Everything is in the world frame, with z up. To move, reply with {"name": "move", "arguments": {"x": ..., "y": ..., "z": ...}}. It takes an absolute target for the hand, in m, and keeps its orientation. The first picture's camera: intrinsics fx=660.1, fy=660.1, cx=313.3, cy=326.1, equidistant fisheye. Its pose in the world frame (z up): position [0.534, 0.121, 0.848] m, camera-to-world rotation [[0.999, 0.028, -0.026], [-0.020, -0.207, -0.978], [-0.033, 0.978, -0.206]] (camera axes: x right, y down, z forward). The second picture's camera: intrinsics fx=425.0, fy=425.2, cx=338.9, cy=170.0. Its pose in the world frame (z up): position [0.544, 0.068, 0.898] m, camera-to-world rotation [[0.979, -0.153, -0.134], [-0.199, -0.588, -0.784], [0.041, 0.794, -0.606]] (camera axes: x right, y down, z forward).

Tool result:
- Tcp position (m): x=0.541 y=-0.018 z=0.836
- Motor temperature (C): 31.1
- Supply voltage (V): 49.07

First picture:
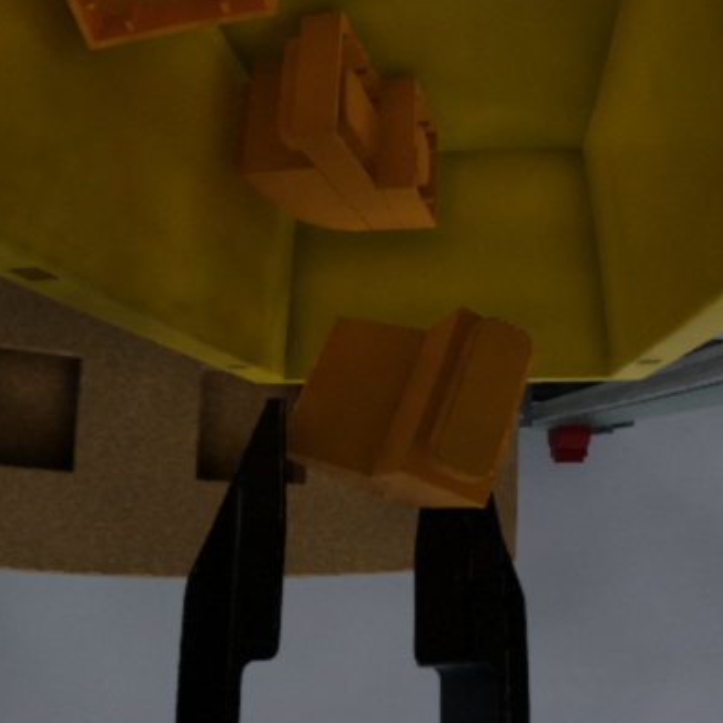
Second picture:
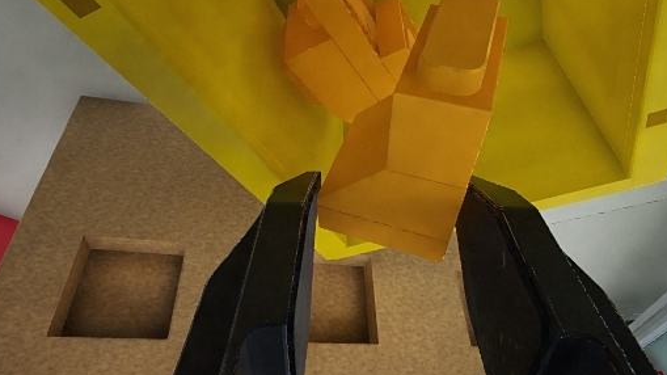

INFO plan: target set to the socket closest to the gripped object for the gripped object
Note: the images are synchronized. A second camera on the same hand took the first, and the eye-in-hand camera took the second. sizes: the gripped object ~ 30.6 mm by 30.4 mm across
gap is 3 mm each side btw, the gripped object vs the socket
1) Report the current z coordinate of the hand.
0.836
